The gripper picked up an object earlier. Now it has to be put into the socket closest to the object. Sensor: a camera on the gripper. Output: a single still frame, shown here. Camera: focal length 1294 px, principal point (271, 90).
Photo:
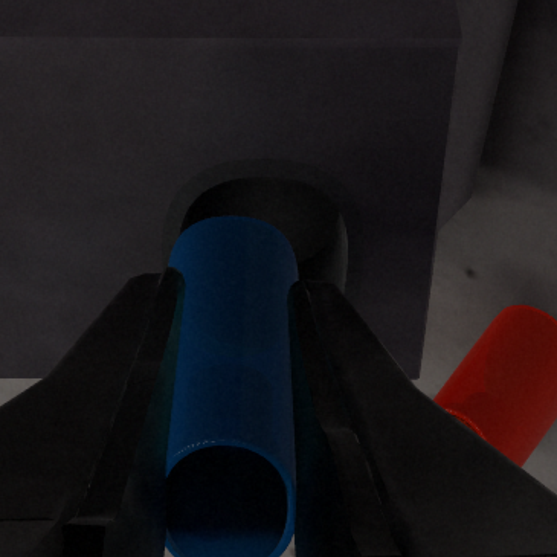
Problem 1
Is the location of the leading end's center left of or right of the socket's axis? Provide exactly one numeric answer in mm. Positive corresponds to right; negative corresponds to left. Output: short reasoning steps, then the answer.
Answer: Leading end at (233, 291), socket at (262, 267)
Gap along the axis ≈ 7.6 mm
Pushed straight in, it lands at (234, 246)
Its miss has a component of 28.7 px left
Scale that way ≈ 7.73 px/mm
Offset = 28.7 / 7.73 = 3.7 mm
So: -3.7

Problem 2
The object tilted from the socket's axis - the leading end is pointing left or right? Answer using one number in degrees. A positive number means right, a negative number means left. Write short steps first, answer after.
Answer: Leading end at (233, 291)
30 mm back along its center line: (225, 506)
If it were straight, that would be at (227, 507)
The difference has a component of 1.3 px left
At about 9.42 px/mm, that's 1.3 / 9.42 = 0.1 mm
Its rear end leans asin(0.1 / 30) = 0° that way
So: 0

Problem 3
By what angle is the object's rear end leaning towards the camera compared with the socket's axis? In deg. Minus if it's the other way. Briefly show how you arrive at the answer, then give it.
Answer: Leading end at (233, 291)
30 mm back along its center line: (225, 506)
If it were straight, that would be at (227, 507)
The difference has a component of 0.9 px closer to the camera
At about 5.23 px/mm, that's 0.9 / 5.23 = 0.2 mm
Its rear end leans asin(0.2 / 30) = 0° that way
So: 0

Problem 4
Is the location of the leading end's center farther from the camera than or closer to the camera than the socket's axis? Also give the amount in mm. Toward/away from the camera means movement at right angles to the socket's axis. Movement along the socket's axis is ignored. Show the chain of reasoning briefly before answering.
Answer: Leading end at (233, 291), socket at (262, 267)
Gap along the axis ≈ 7.6 mm
Pushed straight in, it lands at (234, 246)
Its miss has a component of 21.1 px closer to the camera
Scale that way ≈ 5.25 px/mm
Offset = 21.1 / 5.25 = 4.0 mm
So: closer, 4.0 mm
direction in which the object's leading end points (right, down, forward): [0.00, -0.64, 0.77]
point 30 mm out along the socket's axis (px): (261, 467)
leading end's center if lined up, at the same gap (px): (262, 313)
